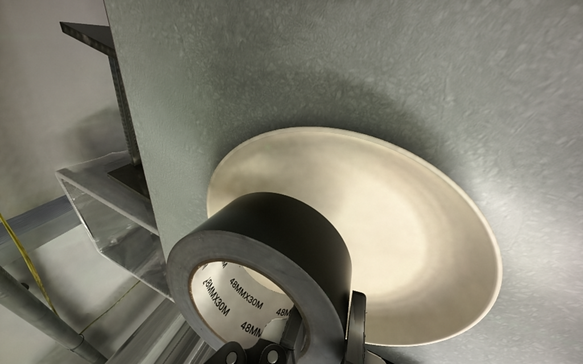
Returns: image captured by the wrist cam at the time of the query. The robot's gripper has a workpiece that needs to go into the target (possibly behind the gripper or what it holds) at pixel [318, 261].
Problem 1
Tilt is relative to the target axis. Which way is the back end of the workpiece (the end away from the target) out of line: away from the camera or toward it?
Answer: Toward it
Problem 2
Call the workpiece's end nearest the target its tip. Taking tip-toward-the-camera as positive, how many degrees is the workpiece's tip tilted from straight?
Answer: -10.0 degrees
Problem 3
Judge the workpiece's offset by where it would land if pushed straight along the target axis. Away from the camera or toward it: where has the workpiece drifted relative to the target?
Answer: Toward it
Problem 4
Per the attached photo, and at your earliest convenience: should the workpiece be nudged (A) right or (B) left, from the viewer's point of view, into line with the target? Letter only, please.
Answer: A
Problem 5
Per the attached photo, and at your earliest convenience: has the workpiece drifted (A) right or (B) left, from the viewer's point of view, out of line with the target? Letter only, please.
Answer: B
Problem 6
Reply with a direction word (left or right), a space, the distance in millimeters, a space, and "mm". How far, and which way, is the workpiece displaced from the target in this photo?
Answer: left 33 mm
